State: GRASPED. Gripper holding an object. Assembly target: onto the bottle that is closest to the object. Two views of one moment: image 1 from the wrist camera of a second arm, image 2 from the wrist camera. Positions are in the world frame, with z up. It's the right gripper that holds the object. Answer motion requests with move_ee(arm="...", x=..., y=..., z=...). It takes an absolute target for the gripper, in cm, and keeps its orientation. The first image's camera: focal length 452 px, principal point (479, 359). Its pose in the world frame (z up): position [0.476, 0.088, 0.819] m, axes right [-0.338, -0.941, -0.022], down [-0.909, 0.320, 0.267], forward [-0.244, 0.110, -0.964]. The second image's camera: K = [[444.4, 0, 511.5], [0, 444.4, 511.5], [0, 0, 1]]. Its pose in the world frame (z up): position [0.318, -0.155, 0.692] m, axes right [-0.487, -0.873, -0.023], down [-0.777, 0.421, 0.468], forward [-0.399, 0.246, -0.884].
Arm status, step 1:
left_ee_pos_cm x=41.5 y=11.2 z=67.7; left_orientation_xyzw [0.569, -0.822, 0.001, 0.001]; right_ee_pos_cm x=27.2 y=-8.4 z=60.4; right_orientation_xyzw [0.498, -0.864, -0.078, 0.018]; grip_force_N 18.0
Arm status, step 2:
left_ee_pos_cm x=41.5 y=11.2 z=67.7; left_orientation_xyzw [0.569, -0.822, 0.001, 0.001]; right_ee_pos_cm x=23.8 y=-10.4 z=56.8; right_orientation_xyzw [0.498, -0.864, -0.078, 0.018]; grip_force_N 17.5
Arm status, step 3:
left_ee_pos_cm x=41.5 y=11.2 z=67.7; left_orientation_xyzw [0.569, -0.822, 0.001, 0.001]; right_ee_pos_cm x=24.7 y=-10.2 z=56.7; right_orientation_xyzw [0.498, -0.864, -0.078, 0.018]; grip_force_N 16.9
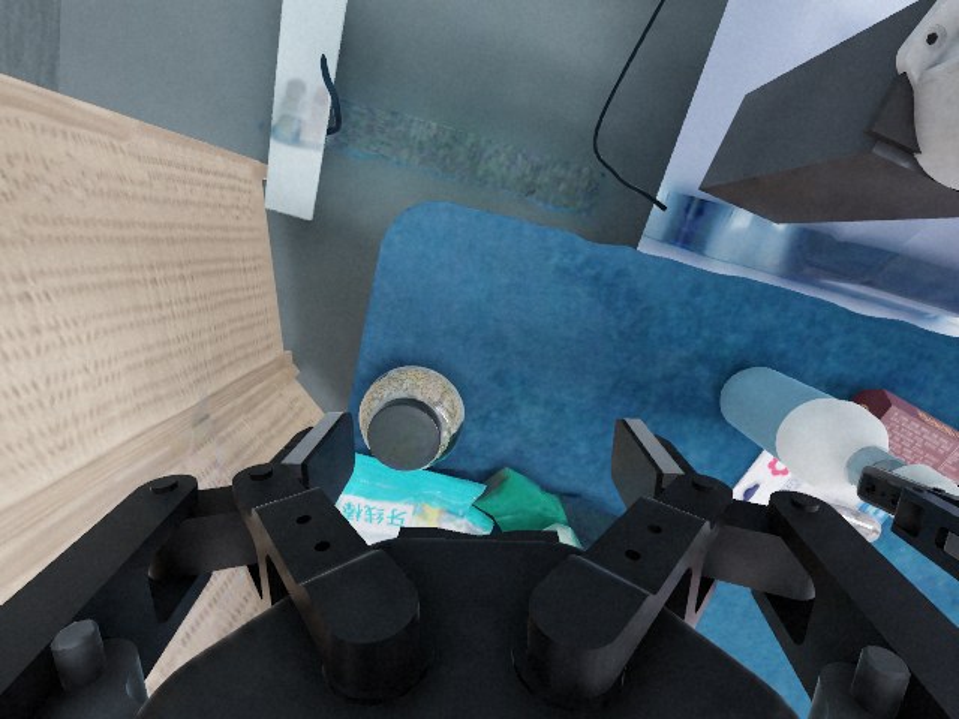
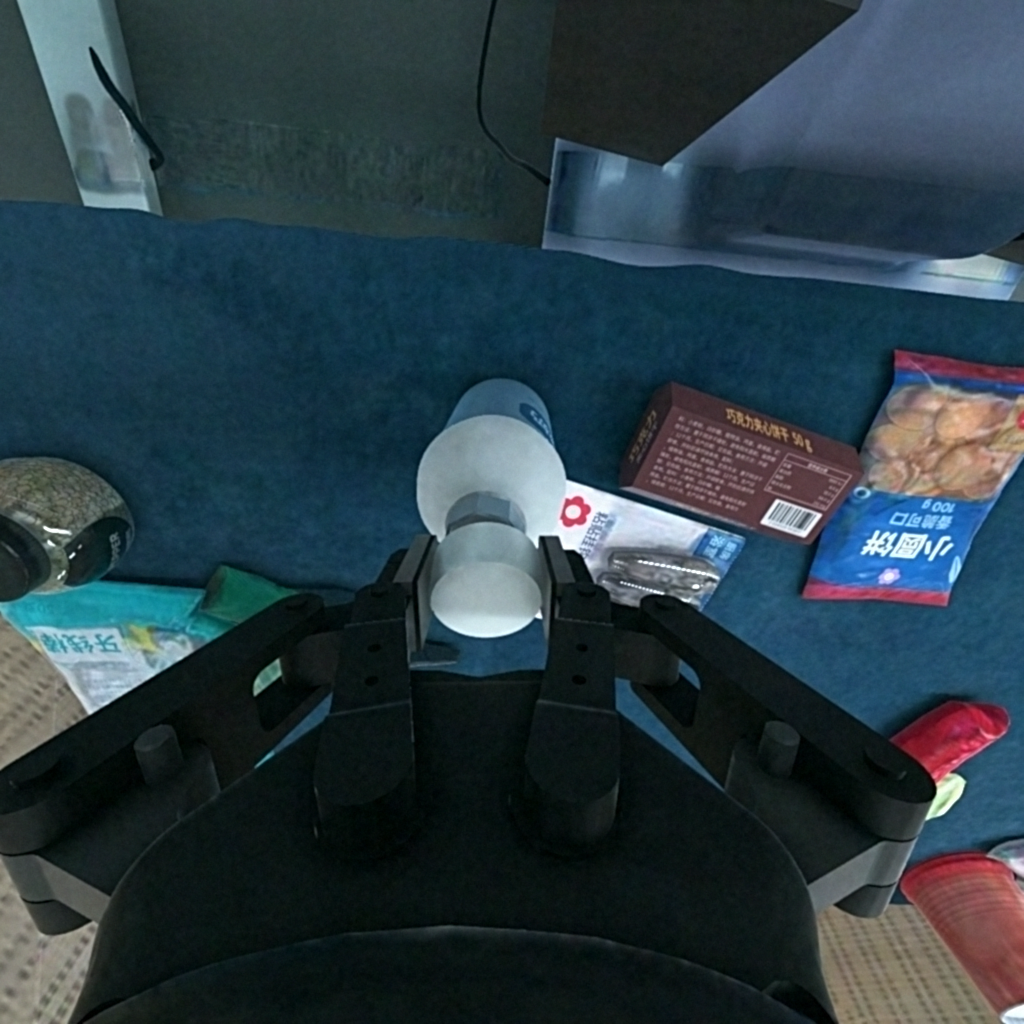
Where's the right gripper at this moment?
x=24.7 y=-10.2 z=56.7

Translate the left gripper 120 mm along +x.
move_ee(arm="left", x=53.5, y=11.2, z=67.7)
